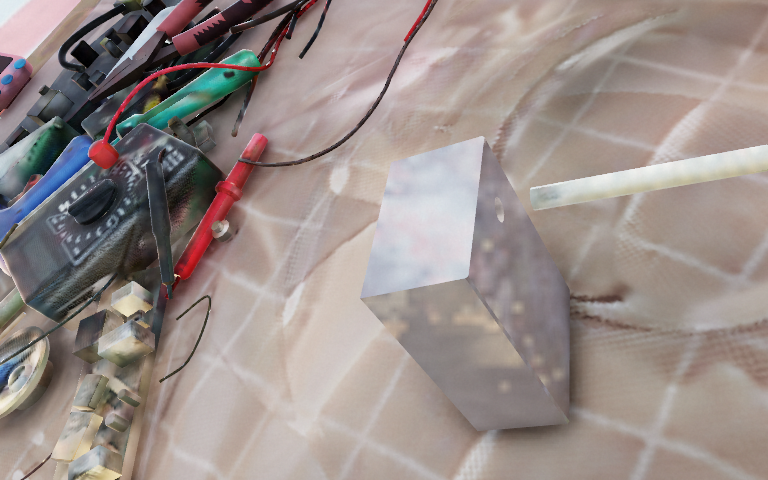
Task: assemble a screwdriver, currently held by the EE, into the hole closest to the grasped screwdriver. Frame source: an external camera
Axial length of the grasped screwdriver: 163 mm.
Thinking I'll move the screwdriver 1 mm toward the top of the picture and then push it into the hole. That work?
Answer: No. That move goes the wrong way. Tilt the screwdriver's tail end 5 deg to the near side, pivoting on its leading end. Shift the screwdriver 1 mm toward the bottom of the picture. Then guide it straight in.

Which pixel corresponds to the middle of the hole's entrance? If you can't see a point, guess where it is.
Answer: x=499, y=209

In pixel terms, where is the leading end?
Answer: x=532, y=199

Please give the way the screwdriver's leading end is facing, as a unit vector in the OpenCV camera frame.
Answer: [-0.91, 0.18, 0.38]

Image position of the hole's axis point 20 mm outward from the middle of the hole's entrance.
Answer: x=570, y=192

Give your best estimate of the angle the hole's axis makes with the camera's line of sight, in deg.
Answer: 72

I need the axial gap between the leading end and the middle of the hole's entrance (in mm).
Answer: 10

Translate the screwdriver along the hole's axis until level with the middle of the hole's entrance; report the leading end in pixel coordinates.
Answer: x=498, y=207

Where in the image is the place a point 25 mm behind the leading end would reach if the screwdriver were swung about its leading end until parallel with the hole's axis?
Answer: x=627, y=176
